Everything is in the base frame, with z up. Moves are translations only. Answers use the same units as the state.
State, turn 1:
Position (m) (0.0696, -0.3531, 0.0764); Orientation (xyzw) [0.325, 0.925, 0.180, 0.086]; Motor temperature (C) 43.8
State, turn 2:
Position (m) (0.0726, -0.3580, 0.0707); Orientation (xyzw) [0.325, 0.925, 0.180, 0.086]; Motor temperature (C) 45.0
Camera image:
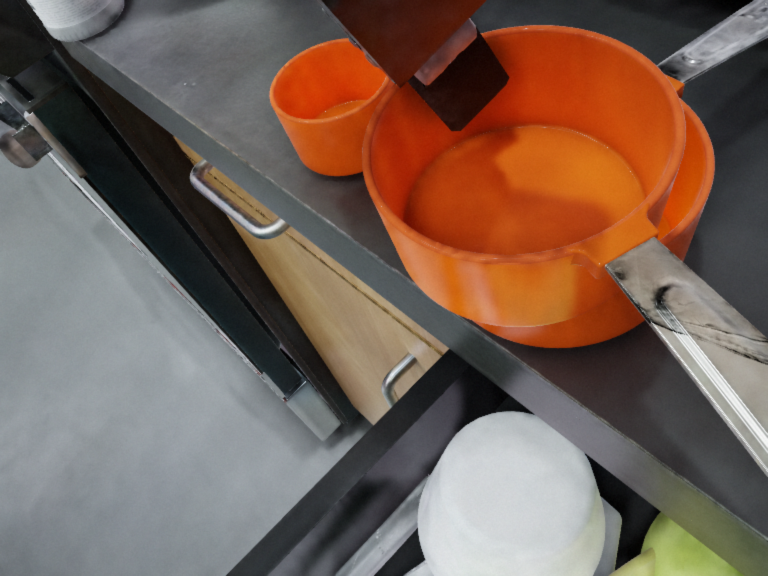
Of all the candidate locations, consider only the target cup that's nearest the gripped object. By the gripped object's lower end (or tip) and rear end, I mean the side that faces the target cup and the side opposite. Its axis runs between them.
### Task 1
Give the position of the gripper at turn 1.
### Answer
(0.0696, -0.3531, 0.0764)

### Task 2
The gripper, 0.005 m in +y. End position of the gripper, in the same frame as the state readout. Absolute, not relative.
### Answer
(0.0726, -0.3530, 0.0707)
